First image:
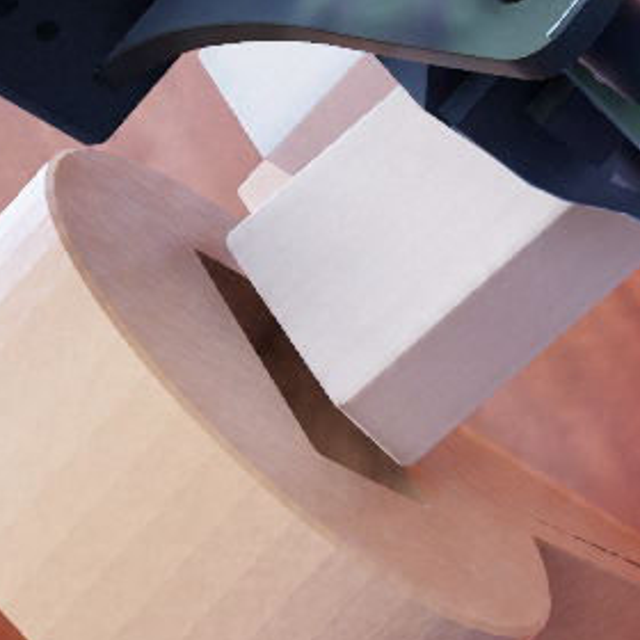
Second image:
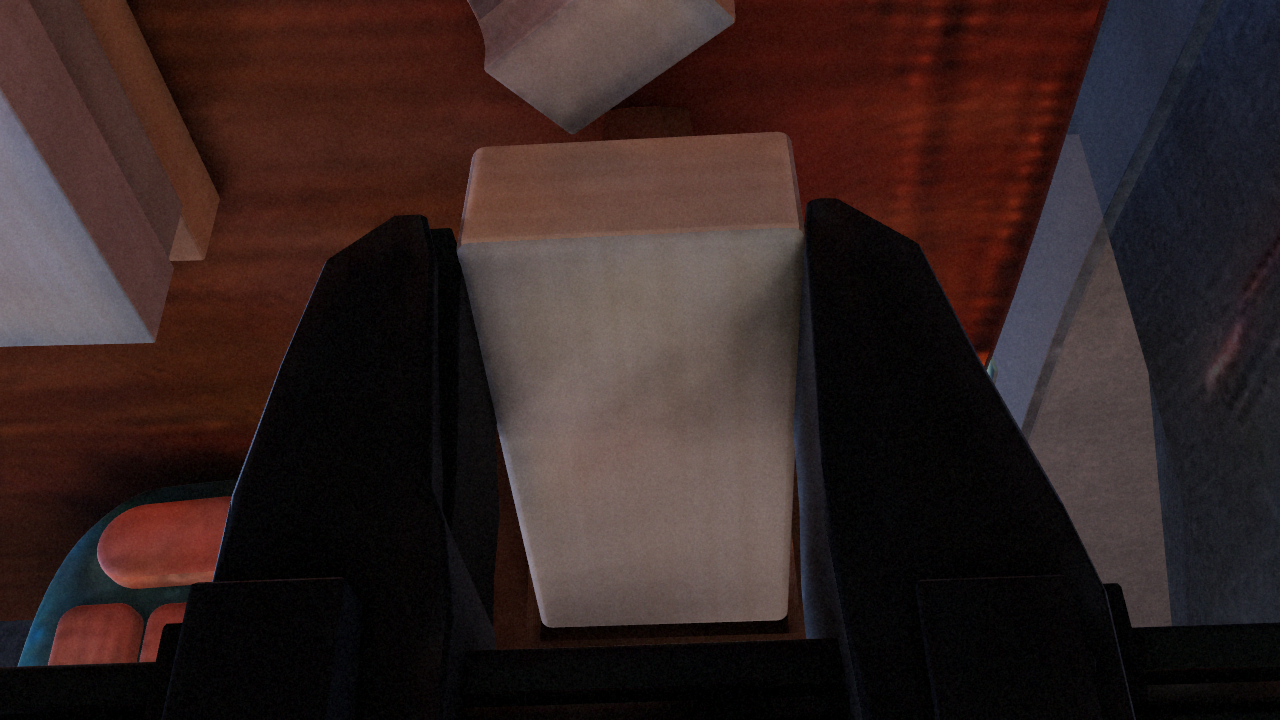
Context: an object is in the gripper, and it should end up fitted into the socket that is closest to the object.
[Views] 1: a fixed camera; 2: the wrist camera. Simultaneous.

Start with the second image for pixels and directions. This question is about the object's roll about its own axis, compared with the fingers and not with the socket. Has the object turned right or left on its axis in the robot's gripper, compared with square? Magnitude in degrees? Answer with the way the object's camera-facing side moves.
0 degrees

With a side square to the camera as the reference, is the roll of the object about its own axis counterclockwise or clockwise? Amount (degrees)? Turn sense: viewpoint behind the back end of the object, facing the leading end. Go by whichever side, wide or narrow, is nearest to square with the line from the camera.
Clockwise, 4 degrees

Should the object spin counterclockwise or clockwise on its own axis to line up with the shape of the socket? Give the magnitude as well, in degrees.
Counterclockwise, 1 degree

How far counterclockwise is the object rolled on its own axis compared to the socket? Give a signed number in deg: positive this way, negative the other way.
-1

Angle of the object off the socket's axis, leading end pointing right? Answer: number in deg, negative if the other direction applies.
1

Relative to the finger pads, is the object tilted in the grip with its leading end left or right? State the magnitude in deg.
0 degrees

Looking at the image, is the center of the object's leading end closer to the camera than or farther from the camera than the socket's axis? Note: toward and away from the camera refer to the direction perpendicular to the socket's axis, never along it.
Closer

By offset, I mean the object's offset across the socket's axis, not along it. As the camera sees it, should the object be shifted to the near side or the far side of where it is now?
the far side

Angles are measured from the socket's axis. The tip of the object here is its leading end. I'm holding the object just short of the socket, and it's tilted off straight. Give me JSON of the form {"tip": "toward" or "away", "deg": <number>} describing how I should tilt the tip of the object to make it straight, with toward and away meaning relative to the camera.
{"tip": "away", "deg": 10}

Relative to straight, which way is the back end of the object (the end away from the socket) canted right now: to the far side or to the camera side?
Far side
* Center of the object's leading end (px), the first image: (310, 352)
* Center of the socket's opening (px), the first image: (308, 374)
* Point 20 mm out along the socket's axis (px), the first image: (434, 238)
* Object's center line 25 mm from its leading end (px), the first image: (489, 196)
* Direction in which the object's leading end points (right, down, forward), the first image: [-0.76, 0.65, -0.04]
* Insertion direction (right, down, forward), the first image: [-0.67, 0.73, 0.10]
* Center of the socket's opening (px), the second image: (661, 566)
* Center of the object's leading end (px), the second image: (663, 575)
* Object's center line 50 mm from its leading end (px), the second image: (637, 277)
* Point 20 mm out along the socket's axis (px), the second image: (657, 493)
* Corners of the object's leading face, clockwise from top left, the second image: (548, 531), (778, 523), (788, 622), (541, 630)
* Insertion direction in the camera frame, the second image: [0.04, 0.56, 0.83]
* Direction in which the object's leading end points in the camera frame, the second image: [0.06, 0.70, 0.71]
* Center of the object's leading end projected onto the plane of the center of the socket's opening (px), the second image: (664, 583)
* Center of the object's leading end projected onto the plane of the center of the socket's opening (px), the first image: (295, 368)

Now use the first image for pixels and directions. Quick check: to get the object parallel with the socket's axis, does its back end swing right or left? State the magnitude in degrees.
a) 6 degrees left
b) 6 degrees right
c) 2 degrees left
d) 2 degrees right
a
